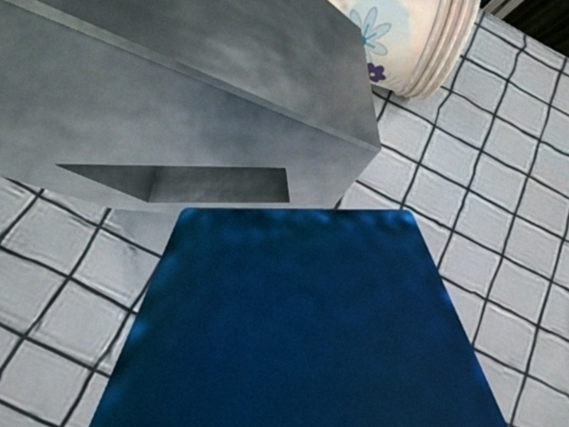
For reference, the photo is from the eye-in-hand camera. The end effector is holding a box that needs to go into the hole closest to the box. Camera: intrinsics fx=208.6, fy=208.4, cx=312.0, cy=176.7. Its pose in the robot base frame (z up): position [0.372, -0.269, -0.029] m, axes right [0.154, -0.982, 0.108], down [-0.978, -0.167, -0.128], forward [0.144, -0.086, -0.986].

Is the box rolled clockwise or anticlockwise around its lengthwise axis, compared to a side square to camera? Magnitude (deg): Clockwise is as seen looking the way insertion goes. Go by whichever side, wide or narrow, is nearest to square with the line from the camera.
4° clockwise
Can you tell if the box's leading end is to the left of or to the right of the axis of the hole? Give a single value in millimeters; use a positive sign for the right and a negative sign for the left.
29.8
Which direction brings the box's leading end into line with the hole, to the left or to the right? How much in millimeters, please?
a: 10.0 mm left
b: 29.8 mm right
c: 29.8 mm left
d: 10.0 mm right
c
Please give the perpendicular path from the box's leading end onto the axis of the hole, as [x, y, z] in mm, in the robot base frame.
[-5.9, 30.5, -4.0]
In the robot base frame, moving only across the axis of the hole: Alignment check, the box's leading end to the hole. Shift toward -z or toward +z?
-z
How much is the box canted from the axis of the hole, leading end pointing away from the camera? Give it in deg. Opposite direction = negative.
21
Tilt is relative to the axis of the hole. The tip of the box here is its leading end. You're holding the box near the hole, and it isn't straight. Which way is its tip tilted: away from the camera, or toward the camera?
away
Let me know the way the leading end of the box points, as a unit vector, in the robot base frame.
[0.80, 0.13, -0.58]
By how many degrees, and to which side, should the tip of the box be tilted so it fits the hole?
4° to the left
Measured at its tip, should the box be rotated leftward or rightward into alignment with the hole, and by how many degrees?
Leftward, 4°
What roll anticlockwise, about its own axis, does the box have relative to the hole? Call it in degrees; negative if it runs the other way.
-1
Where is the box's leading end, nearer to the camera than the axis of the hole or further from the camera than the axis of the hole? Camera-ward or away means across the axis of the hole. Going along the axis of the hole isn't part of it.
Nearer
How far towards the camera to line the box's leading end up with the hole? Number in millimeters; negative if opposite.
-9.6
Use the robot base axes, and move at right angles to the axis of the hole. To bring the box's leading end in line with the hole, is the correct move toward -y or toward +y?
+y
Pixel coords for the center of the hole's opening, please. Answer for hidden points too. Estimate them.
(205, 188)
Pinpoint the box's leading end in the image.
(301, 239)
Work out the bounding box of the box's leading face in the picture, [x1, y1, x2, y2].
[182, 204, 413, 263]
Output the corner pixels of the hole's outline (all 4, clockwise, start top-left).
(52, 163), (290, 167), (290, 202), (148, 202)
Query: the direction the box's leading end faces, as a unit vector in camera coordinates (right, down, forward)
[-0.06, -0.73, 0.68]
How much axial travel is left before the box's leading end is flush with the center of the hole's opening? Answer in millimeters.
16.9 mm
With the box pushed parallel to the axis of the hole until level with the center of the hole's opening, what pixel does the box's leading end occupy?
(300, 185)
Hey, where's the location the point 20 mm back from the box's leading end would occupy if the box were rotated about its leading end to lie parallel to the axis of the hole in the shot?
(302, 319)
